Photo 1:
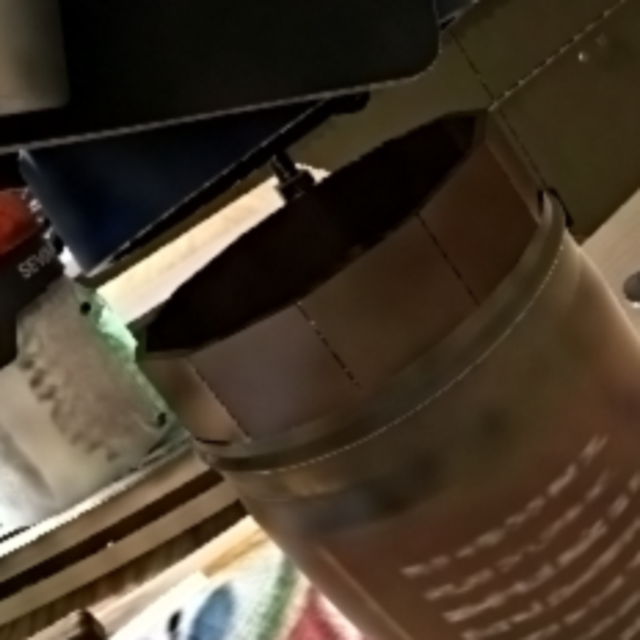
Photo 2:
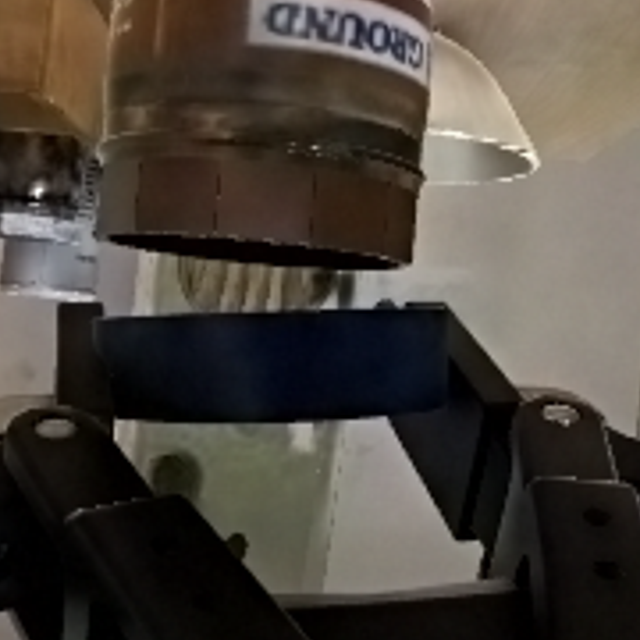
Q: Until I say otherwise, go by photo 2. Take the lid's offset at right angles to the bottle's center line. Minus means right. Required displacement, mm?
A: 3.5 mm
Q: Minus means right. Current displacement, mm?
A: -3.5 mm
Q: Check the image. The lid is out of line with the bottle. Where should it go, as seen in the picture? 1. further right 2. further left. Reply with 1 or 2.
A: 2
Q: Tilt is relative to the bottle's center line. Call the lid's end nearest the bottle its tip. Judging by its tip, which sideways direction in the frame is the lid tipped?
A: Left
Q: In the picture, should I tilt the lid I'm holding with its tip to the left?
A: No
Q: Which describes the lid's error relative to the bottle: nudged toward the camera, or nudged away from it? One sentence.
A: It's nudged away from the camera.
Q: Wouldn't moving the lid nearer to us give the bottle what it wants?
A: Yes
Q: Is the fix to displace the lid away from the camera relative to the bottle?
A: No
